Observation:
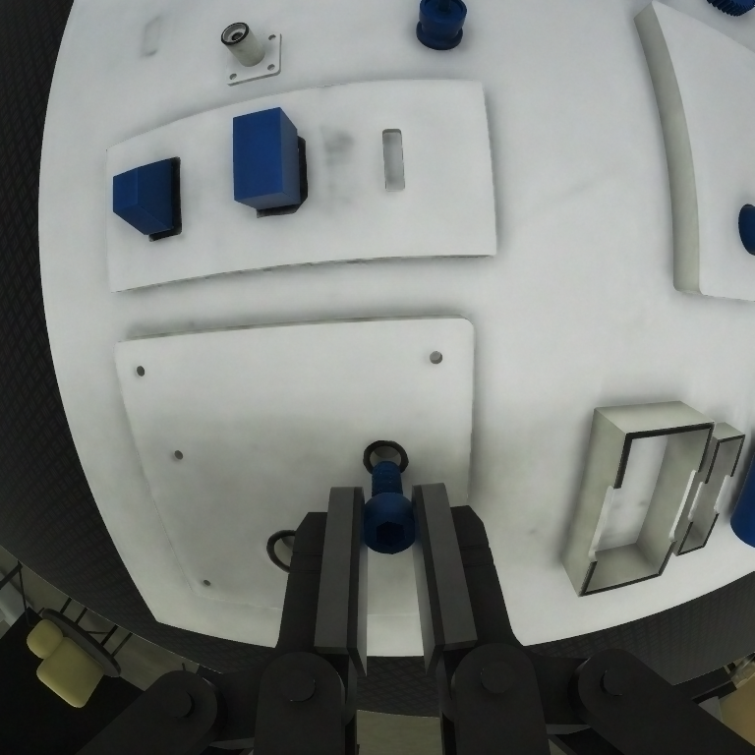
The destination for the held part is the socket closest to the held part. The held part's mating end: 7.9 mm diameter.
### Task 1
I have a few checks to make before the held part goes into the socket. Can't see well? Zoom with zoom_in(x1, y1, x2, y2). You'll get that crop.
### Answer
zoom_in(320, 410, 450, 540)
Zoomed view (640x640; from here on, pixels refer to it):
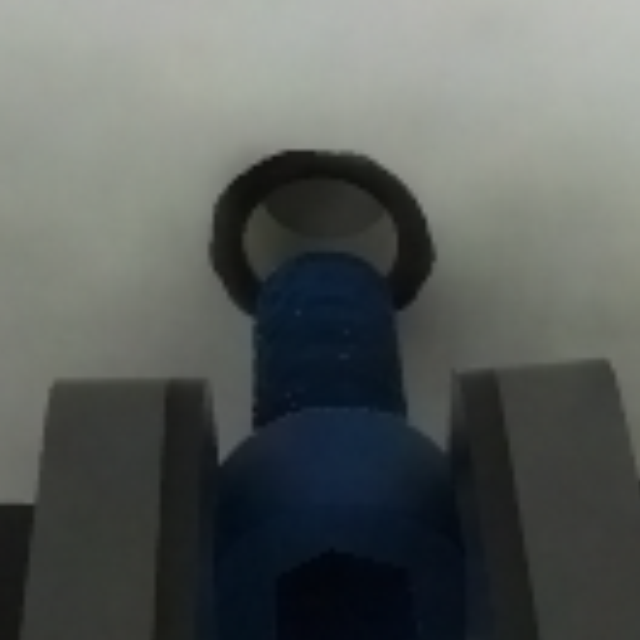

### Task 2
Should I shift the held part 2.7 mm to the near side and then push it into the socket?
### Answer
Not yet. Swing the held part's tail end 4° left, pivoting on its leading end. Then make that move, and push it straight in.

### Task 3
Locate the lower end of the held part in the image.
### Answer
(323, 306)

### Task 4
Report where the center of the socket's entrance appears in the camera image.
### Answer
(320, 246)

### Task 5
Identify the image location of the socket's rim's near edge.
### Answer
(325, 177)

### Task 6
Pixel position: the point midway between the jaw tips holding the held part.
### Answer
(340, 615)

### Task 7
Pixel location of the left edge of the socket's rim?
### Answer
(242, 241)

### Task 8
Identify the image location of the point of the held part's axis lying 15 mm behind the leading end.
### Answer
(332, 453)

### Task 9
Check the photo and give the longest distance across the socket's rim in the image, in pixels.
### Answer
155

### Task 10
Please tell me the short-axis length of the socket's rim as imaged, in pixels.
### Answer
134

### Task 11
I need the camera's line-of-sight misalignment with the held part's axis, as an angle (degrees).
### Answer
30

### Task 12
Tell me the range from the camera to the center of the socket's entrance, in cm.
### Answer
10.6 cm

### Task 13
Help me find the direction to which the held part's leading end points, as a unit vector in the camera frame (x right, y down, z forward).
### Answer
[-0.01, -0.26, 0.97]

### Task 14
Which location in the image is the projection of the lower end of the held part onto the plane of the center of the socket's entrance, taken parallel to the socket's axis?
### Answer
(325, 287)

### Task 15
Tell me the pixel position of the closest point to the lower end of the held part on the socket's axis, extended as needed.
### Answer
(319, 265)

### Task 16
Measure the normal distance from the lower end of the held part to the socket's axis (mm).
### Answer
2.8
